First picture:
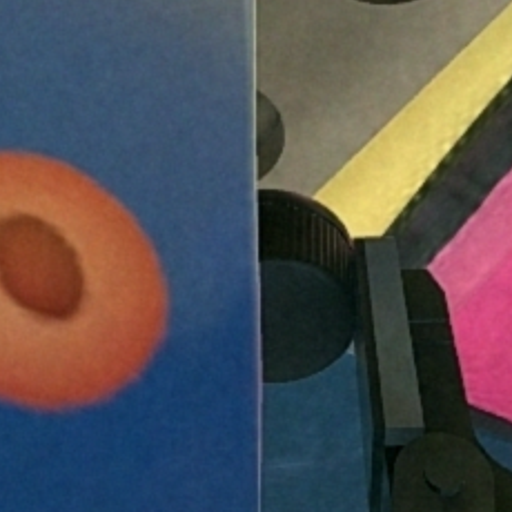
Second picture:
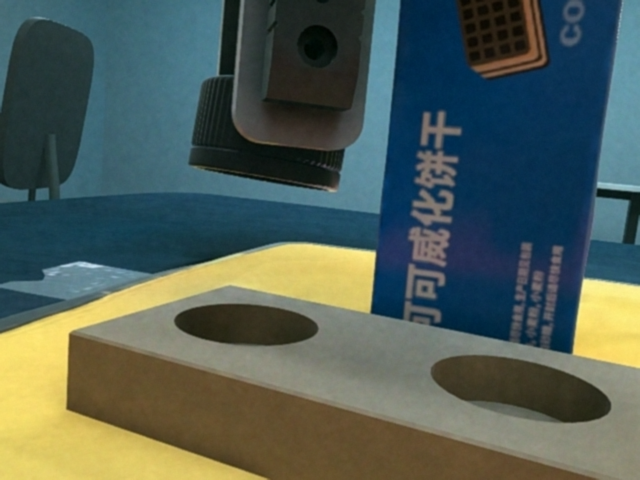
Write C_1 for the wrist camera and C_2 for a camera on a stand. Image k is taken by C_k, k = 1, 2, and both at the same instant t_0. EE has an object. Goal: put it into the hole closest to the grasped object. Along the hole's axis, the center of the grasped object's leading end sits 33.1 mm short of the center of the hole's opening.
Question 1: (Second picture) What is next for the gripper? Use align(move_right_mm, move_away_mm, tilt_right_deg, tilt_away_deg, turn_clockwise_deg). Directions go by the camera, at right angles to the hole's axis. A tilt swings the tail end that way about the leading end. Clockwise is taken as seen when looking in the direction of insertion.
align(-1.1, 11.3, -5, -5, 0)
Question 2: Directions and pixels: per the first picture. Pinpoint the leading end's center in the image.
(269, 254)
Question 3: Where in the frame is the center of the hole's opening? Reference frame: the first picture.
(207, 138)
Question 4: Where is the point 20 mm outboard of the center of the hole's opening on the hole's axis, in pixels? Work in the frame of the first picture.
(206, 205)
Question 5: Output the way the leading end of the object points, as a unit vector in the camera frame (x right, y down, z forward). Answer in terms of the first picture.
[0.02, -0.53, 0.85]
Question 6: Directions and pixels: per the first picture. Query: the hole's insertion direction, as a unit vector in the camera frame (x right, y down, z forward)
[-0.05, -0.61, 0.79]
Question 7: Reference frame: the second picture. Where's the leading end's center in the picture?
(263, 179)
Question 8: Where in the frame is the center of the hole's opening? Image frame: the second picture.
(247, 322)
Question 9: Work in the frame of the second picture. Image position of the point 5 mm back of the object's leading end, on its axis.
(267, 154)
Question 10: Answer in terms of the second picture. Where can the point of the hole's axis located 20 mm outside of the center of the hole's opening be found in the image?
(254, 235)
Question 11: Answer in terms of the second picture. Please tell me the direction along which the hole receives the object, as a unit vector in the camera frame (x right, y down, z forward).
[-0.09, 0.99, 0.14]
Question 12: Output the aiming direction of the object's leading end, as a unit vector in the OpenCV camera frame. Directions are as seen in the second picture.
[-0.17, 0.98, 0.05]
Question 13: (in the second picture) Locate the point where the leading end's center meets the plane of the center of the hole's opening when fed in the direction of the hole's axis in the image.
(251, 338)
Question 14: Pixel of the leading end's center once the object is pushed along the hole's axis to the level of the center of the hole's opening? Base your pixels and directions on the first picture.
(261, 137)
